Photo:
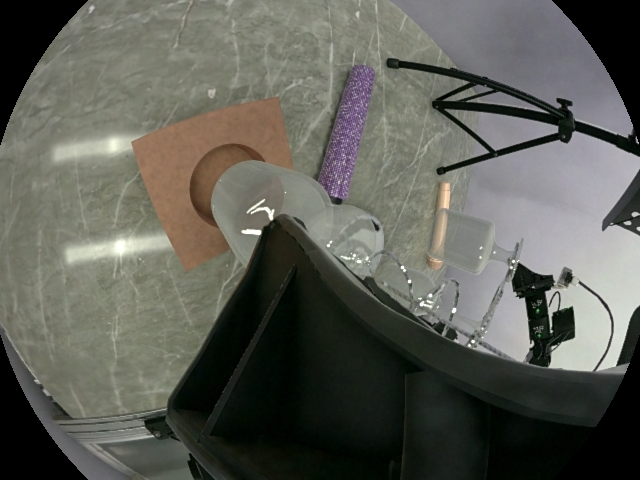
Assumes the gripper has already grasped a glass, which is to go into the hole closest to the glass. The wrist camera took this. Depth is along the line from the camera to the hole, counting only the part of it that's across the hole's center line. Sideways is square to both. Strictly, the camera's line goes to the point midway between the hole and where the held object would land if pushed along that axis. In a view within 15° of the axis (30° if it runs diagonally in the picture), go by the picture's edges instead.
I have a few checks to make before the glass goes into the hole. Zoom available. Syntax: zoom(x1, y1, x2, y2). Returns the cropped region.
zoom(140, 100, 330, 290)
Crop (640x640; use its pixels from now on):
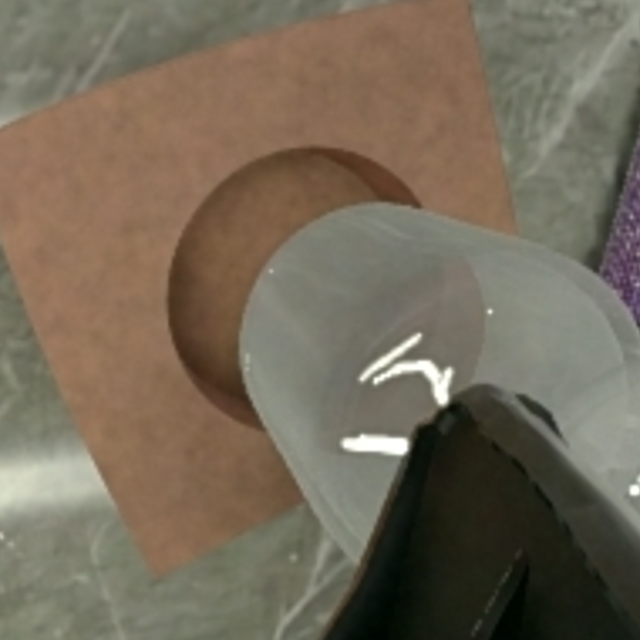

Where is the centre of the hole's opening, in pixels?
[311, 294]

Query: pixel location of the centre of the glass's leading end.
[372, 338]

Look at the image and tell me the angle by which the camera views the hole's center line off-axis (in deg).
18

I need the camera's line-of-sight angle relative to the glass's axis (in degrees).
24

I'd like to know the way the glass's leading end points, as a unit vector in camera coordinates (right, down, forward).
[-0.57, -0.39, 0.72]

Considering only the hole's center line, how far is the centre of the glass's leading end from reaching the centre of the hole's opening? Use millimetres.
Can't tell exactly at this size: probably 0 to 17 mm. A closer look would help.

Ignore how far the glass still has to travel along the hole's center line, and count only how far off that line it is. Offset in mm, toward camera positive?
-18.5 mm

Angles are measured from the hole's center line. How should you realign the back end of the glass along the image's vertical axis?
Tilt it up

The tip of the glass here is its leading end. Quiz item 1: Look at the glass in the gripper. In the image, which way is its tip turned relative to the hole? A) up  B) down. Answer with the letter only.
A
